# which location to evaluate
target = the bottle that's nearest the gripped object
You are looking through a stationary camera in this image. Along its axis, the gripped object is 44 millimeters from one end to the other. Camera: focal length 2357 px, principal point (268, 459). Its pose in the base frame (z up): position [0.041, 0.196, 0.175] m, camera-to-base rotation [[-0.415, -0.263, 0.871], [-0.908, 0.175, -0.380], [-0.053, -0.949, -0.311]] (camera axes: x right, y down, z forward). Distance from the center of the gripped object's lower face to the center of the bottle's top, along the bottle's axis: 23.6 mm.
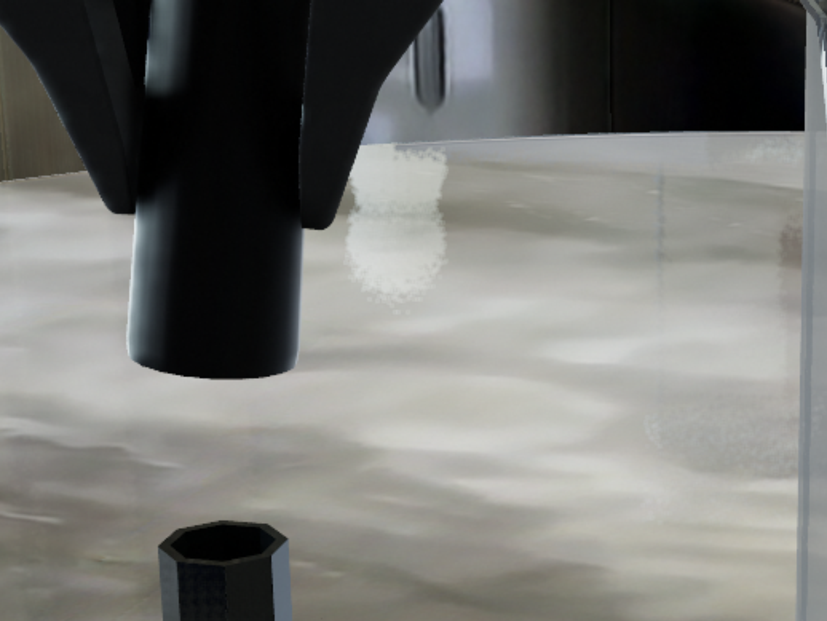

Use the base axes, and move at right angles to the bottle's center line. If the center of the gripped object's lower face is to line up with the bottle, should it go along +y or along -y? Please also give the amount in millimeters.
+y, 0.2 mm
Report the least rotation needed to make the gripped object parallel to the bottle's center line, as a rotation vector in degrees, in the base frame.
[-6, 2, 0]
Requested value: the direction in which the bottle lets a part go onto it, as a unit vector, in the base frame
[0.00, 0.00, -1.00]
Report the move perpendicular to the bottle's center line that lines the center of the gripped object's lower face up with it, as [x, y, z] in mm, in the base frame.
[-0.2, 0.2, 0.0]
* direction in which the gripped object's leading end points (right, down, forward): [-0.06, 0.95, 0.30]
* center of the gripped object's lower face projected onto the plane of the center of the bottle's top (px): (224, 541)
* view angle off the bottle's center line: 70°
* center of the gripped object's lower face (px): (212, 356)
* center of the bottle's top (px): (223, 542)
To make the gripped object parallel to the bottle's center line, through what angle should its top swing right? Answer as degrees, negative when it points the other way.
-6
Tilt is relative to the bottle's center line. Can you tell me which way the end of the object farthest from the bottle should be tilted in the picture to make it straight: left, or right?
Left
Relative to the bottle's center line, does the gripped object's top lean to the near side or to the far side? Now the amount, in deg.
far side, 1°
